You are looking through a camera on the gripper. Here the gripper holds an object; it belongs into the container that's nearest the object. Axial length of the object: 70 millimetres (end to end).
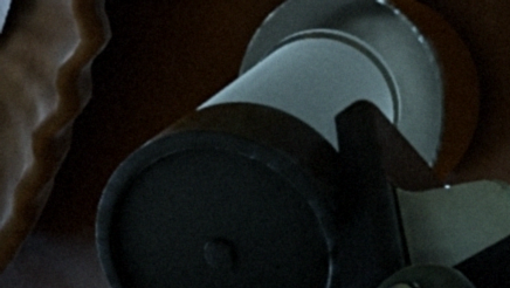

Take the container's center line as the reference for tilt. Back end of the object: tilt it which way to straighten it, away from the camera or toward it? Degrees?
Away from the camera, 17°
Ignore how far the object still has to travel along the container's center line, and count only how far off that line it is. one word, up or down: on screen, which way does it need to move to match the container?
down
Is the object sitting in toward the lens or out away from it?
in
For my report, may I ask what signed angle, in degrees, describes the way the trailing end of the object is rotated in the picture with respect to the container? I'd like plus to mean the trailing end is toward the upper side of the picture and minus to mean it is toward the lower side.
-13°
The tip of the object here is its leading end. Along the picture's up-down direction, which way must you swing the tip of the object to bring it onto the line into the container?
Downward
